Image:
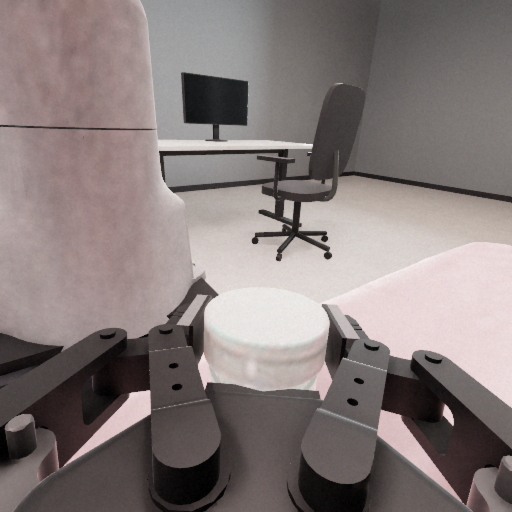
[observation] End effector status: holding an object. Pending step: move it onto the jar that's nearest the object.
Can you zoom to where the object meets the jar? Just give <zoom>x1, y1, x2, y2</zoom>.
<zoom>130, 250, 350, 470</zoom>
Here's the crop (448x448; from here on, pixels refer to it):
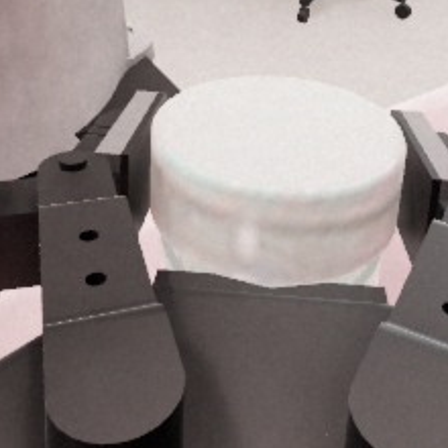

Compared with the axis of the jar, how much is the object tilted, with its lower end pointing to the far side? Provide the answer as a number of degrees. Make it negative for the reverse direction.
-7.2

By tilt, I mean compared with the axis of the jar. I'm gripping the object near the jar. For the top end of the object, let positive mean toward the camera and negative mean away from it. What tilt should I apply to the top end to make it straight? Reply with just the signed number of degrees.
7.2
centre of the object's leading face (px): [272, 200]
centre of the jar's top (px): [271, 221]
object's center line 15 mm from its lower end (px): [277, 141]
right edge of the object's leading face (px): [394, 210]
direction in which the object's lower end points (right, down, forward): [-0.06, 0.96, 0.28]
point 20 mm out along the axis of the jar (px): [276, 150]
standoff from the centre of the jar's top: 5.5 mm
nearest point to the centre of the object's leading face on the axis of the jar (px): [272, 203]
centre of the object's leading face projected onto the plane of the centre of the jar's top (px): [271, 219]
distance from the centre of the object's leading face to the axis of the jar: 0.8 mm
